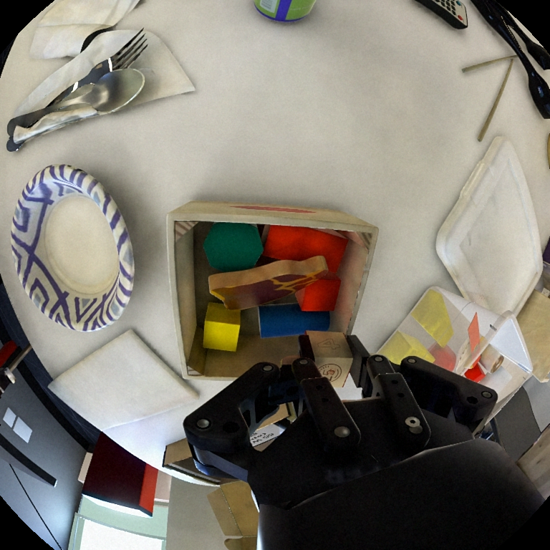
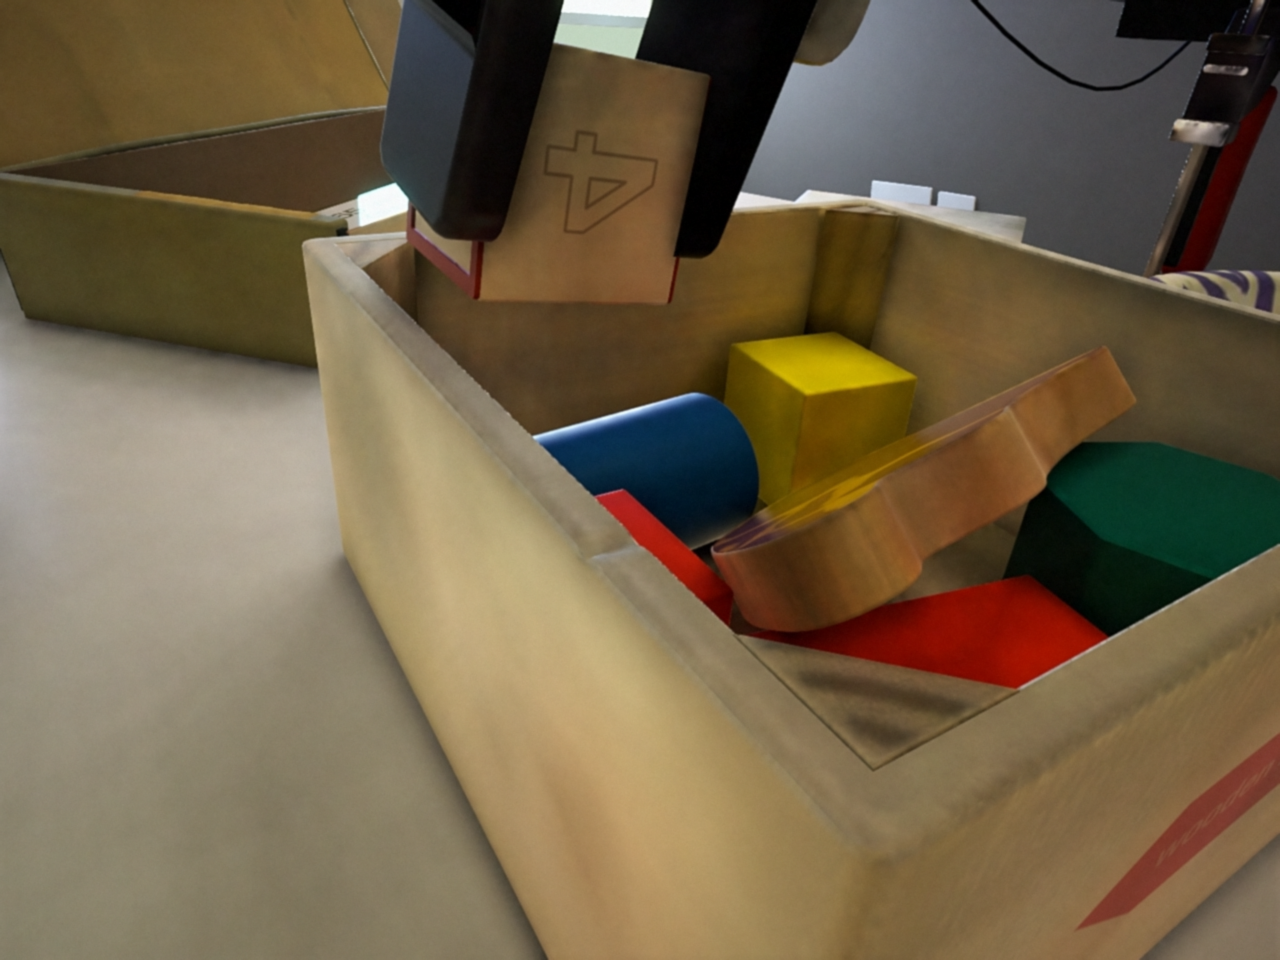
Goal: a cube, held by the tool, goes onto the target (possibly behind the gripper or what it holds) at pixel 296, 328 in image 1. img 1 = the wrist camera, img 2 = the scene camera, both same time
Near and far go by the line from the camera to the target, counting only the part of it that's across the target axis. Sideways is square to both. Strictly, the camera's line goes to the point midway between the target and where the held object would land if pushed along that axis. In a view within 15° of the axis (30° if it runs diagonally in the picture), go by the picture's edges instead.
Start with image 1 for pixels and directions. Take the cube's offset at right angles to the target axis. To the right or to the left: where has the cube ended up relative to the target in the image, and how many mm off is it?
To the right, 12.9 mm

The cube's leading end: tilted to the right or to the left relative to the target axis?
right

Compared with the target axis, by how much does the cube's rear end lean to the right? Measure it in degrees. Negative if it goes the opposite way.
-5.9

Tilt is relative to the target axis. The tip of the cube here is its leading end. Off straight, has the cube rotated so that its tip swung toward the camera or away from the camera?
Away from the camera

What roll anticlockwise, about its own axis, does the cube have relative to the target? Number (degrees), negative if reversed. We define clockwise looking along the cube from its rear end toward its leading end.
-6.9

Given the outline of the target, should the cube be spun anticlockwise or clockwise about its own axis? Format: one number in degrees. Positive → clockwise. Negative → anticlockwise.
-6.9

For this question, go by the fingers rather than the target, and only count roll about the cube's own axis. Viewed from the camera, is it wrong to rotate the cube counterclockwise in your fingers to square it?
No

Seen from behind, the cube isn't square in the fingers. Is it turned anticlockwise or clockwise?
clockwise
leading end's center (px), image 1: [320, 346]
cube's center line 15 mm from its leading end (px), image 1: [323, 359]
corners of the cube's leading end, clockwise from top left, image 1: [304, 329], [343, 332], [334, 361], [298, 359]
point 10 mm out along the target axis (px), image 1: [298, 335]
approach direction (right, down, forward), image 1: [-0.13, -0.39, 0.91]
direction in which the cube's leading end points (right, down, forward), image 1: [0.00, -0.36, 0.93]
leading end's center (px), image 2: [535, 272]
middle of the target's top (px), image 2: [586, 433]
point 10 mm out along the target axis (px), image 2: [588, 380]
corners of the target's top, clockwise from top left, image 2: [405, 464], [697, 387], [736, 408], [437, 495]
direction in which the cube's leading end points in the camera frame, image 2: [-0.18, 0.88, 0.45]
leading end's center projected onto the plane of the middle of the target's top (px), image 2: [535, 459]
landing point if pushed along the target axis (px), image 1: [310, 323]

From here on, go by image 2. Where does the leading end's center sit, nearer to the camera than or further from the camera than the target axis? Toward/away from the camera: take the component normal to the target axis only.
nearer

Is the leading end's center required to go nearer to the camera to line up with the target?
no
